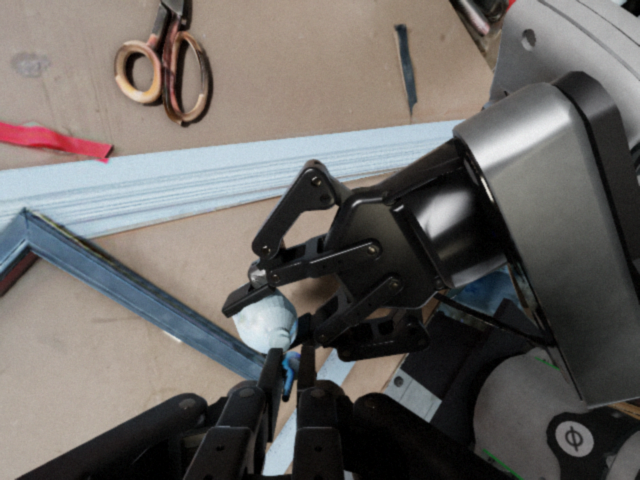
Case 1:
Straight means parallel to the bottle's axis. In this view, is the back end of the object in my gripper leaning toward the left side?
Yes
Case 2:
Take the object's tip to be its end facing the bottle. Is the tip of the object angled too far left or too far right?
Too far right
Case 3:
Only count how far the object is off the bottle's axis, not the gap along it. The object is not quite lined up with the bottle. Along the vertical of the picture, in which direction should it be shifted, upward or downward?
Upward
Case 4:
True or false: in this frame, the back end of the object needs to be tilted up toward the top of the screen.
False
